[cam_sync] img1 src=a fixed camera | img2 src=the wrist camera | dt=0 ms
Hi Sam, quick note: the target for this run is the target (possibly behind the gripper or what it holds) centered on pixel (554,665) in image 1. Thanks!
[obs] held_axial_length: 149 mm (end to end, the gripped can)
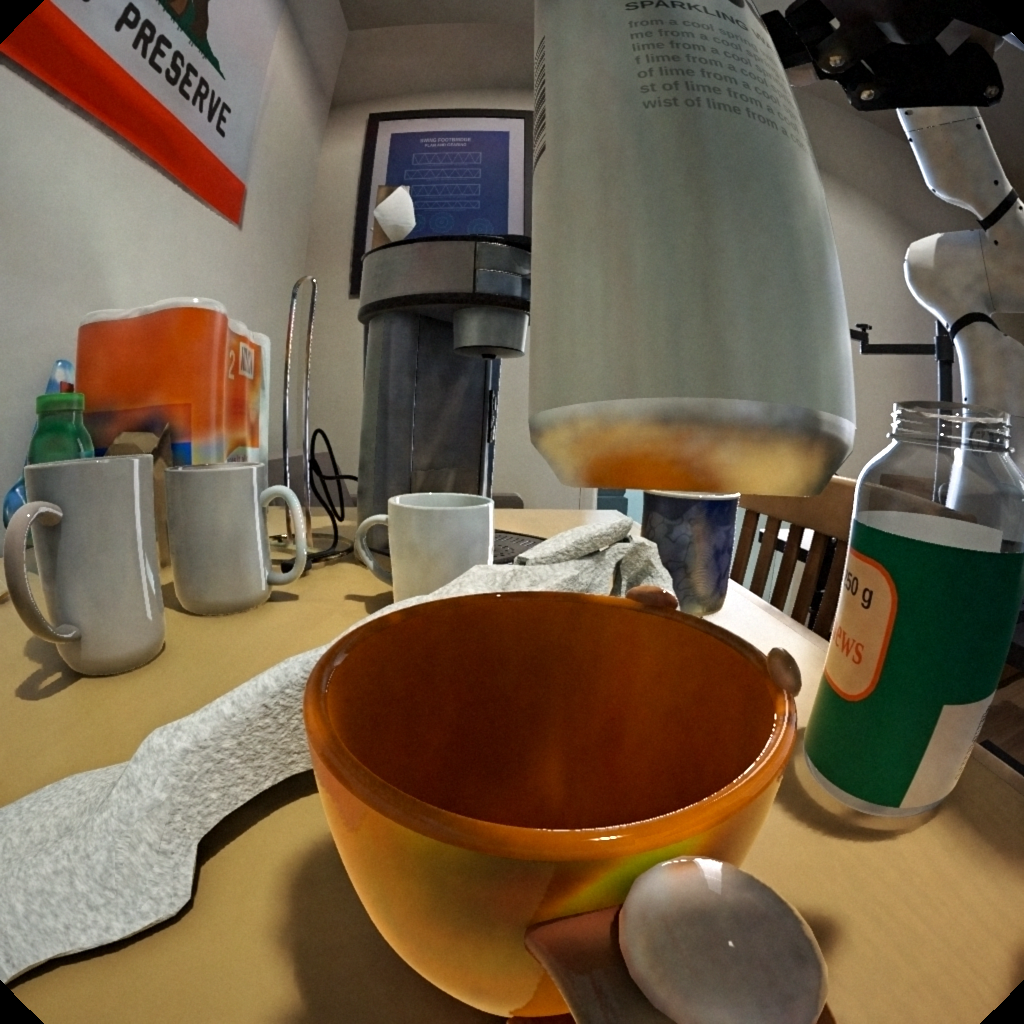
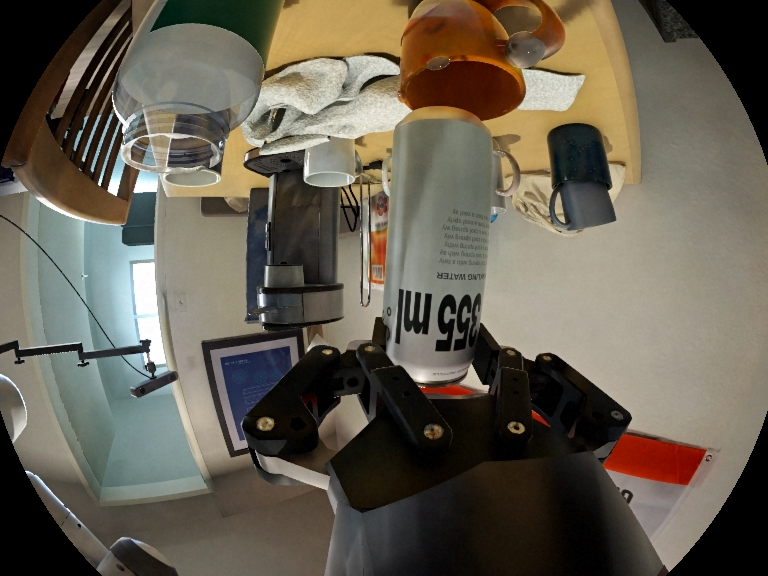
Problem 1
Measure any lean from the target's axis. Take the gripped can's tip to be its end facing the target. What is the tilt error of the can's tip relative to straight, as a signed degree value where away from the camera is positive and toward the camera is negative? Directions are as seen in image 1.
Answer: -6°
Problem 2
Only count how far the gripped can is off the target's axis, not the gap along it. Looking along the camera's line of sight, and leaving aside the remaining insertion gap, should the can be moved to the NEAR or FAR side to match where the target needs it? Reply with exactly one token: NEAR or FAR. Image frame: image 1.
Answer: NEAR
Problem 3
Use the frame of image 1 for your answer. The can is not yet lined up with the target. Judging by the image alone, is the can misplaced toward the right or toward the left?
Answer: Toward the right
